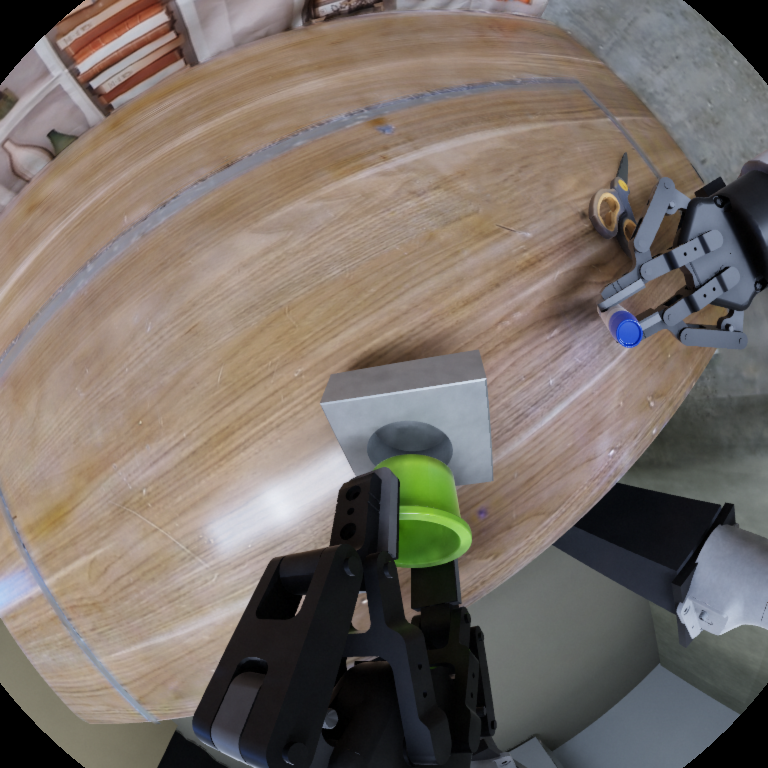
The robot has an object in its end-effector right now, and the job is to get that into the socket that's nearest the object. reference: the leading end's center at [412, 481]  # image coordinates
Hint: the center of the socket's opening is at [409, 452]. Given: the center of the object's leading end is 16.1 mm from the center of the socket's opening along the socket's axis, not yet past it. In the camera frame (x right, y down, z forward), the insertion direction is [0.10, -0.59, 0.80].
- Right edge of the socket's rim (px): [452, 454]
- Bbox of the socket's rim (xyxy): [366, 421, 452, 478]
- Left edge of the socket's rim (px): [366, 450]
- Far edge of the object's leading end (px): [410, 504]
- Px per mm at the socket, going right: 2.0
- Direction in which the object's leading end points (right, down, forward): [0.08, -0.58, 0.81]
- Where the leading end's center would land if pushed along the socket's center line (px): [413, 456]

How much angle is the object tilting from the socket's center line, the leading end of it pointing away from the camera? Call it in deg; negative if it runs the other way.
0

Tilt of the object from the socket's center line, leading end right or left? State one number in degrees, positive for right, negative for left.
-1

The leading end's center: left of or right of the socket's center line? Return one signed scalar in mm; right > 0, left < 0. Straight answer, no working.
2

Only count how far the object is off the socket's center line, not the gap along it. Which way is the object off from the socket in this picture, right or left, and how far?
Right, 2 mm

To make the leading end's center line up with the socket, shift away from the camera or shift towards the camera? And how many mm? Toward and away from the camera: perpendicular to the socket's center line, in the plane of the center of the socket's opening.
Towards, 3 mm

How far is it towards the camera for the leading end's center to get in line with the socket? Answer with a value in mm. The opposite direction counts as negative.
3
